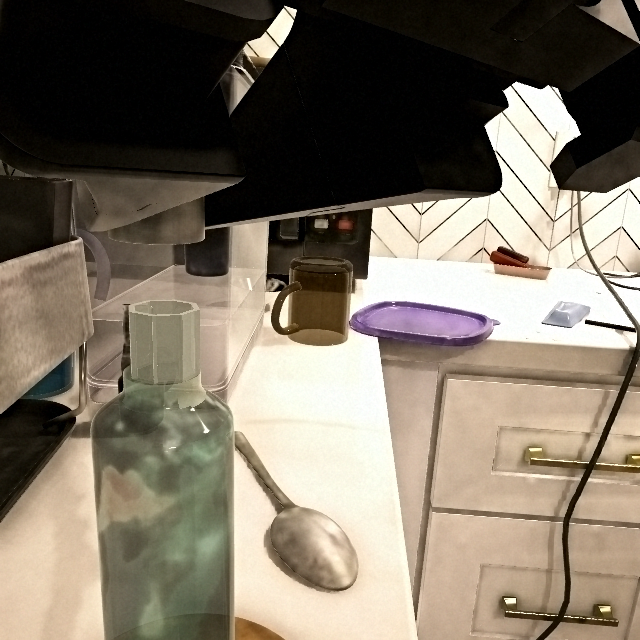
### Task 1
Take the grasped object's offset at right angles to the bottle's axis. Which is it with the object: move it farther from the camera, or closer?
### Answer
Move it closer to the camera, 2.8 mm.
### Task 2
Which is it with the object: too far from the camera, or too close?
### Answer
Too far from the camera, 2.8 mm.
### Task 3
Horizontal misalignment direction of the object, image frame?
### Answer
left
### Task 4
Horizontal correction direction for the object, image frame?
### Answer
right
